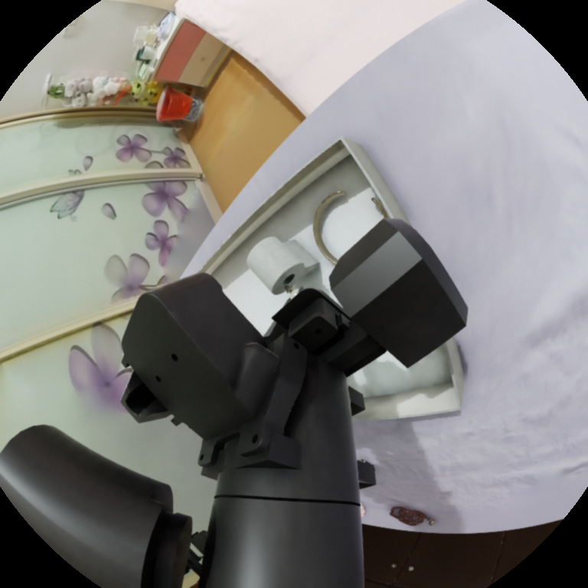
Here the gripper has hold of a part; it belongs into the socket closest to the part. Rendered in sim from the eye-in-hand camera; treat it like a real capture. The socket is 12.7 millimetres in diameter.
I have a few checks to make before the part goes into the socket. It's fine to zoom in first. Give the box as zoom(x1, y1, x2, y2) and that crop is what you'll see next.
zoom(230, 230, 330, 330)
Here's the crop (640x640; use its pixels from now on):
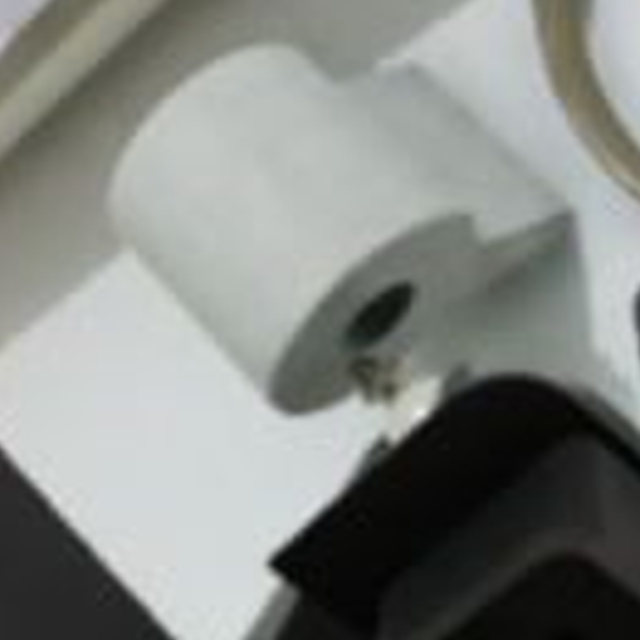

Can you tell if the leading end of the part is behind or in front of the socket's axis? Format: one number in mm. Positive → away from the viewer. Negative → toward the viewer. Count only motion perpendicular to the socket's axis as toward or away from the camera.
2.6

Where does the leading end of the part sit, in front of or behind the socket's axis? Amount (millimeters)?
behind, 2.6 mm

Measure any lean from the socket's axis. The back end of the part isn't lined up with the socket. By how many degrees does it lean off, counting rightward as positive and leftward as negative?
+7°

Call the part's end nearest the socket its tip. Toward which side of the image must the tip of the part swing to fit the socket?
Right
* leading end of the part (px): (355, 362)
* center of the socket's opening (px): (377, 319)
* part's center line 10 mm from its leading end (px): (413, 408)
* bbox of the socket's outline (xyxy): [339, 282, 414, 354]
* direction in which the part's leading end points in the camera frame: [-0.75, -0.61, 0.26]
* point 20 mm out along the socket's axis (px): (480, 426)
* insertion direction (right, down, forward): [-0.65, -0.69, 0.31]
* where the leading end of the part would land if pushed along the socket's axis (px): (349, 355)
